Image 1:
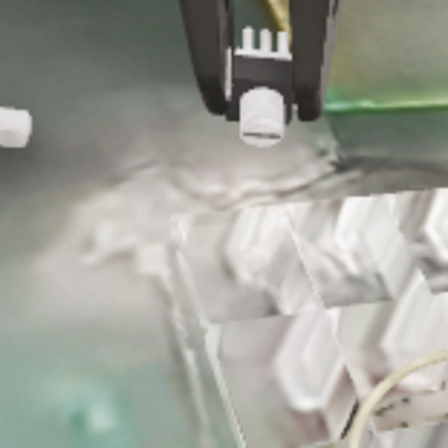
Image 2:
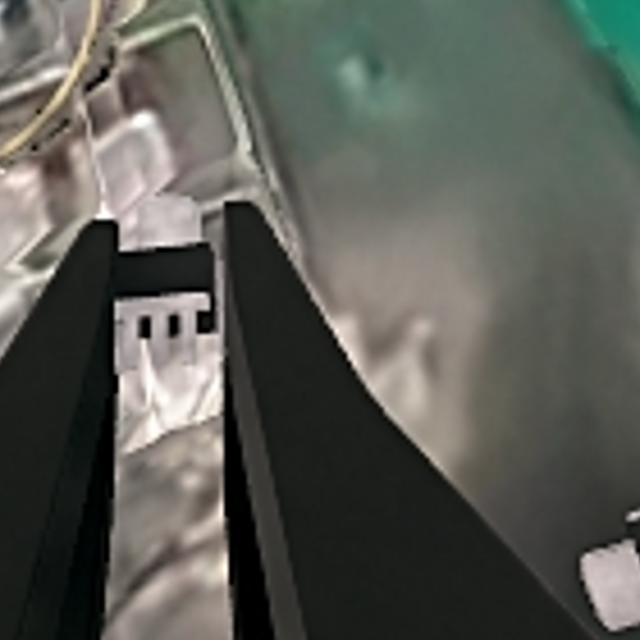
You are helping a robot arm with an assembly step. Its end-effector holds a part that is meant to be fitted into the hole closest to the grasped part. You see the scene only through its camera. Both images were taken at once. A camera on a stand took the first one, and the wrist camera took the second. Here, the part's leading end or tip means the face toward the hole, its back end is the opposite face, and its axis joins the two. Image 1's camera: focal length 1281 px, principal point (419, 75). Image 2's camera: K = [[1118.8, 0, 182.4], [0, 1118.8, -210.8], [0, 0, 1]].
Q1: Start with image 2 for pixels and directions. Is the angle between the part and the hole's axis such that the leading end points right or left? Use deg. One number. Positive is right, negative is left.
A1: -1

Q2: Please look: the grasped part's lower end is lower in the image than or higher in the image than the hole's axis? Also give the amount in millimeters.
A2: 6 mm lower

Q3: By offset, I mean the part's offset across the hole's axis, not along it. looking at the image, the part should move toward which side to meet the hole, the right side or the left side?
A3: the left side

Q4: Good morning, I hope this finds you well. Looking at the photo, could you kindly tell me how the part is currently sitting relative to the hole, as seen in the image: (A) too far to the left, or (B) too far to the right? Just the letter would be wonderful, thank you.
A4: B

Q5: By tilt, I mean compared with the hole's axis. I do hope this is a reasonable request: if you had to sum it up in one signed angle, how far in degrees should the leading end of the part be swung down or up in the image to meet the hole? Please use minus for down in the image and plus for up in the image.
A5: +13°
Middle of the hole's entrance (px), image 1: (244, 263)
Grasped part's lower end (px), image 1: (257, 111)
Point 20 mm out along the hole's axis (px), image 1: (265, 165)
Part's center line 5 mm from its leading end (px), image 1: (262, 89)
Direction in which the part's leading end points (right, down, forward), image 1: [-0.22, 0.66, 0.72]
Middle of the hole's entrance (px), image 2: (213, 287)
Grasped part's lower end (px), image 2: (180, 311)
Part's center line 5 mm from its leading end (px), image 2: (169, 291)
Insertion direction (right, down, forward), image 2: [0.24, 0.52, 0.82]
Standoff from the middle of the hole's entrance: 25 mm
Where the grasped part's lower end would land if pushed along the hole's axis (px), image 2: (234, 342)
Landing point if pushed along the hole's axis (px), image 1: (231, 235)
